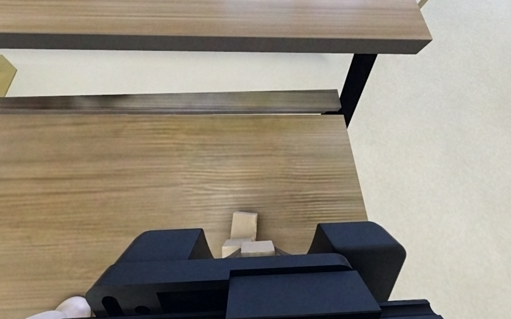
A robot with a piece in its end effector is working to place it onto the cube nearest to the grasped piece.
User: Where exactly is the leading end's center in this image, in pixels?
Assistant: [257, 257]
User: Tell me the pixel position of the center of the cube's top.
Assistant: [236, 262]
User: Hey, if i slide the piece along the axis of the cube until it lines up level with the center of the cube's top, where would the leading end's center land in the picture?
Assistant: [257, 257]
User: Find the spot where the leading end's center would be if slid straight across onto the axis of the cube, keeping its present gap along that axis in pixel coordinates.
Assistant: [236, 263]
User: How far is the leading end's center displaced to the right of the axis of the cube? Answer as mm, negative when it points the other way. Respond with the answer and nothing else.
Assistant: 19.9
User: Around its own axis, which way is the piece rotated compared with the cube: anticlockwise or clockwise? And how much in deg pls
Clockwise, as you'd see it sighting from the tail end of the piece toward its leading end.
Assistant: 0°
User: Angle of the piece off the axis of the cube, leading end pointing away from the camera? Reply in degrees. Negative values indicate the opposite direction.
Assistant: -1
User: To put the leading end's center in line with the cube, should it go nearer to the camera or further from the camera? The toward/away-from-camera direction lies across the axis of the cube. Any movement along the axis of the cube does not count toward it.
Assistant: further
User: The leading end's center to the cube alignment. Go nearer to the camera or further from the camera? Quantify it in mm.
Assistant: further, 5.5 mm
